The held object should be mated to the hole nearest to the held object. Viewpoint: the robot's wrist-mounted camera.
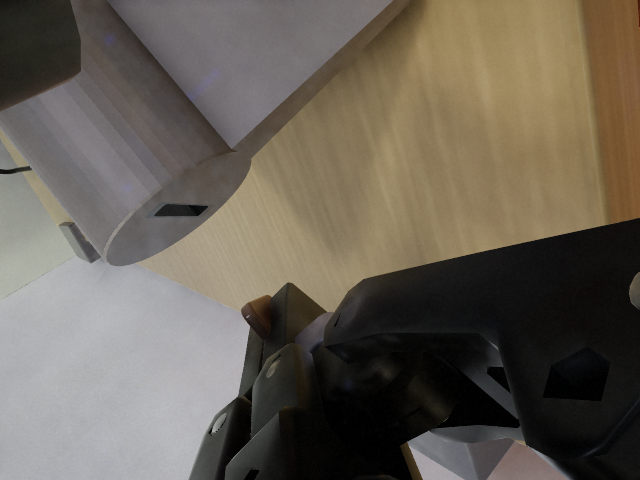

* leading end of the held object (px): (254, 300)
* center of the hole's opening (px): (183, 210)
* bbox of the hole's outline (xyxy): [152, 203, 209, 216]
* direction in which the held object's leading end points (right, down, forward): [-0.65, -0.75, 0.09]
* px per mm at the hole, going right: 4.0
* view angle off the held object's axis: 85°
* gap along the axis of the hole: 30 mm
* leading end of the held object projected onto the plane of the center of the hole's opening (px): (177, 207)
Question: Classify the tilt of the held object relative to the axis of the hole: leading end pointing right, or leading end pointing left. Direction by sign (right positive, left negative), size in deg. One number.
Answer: -1
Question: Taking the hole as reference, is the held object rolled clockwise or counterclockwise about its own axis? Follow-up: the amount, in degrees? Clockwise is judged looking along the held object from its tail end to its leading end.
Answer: clockwise, 4°
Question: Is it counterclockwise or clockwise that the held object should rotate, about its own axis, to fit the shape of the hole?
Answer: counterclockwise
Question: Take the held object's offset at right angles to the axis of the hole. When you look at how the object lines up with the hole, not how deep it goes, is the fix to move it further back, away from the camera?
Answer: Yes
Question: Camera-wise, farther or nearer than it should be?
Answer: Nearer
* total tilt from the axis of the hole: 1°
